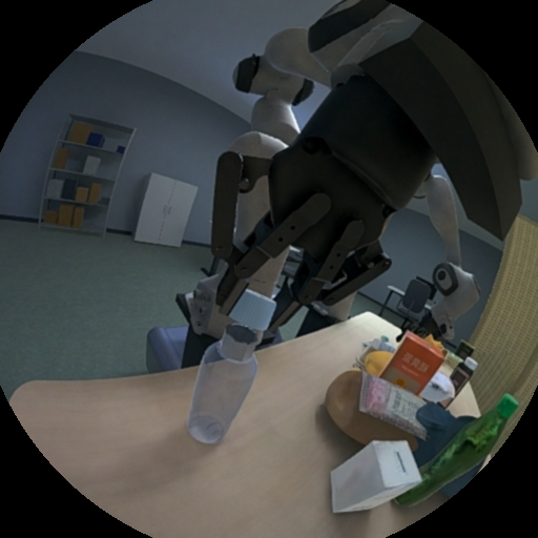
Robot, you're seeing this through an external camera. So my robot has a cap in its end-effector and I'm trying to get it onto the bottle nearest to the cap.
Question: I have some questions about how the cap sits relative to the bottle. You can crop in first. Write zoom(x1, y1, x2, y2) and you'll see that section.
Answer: zoom(170, 270, 280, 380)
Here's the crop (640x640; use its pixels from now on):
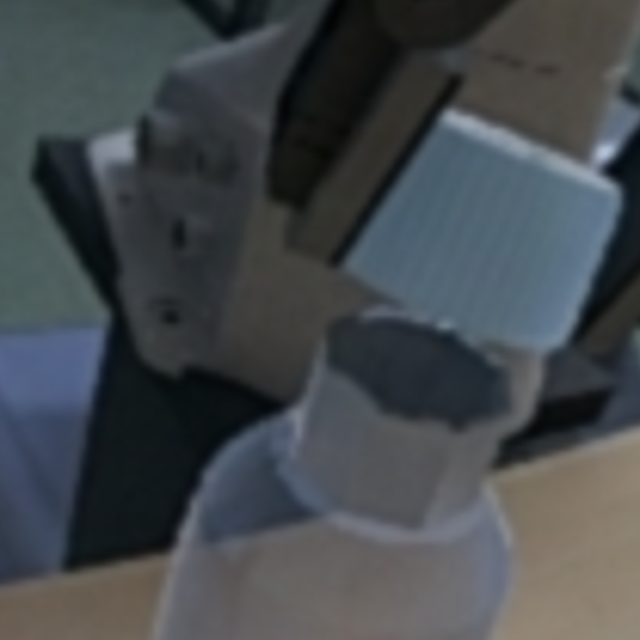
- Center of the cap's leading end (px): (446, 294)
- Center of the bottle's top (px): (419, 366)
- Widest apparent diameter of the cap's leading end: 257 px
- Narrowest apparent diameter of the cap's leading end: 53 px
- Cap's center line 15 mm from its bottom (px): (490, 193)
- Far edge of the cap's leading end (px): (453, 271)
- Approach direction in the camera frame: [-0.35, 0.91, 0.22]
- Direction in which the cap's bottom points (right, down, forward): [-0.40, 0.91, -0.07]
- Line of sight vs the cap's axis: 78 deg
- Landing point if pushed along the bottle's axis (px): (418, 368)
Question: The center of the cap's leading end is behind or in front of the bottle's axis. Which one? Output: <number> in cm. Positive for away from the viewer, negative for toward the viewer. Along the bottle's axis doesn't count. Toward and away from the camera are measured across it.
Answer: -0.07
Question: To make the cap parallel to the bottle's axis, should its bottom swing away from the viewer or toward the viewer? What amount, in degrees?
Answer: 16 deg away
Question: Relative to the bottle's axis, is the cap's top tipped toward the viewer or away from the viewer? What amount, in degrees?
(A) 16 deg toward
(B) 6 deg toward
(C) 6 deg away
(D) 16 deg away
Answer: D
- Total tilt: 17 deg
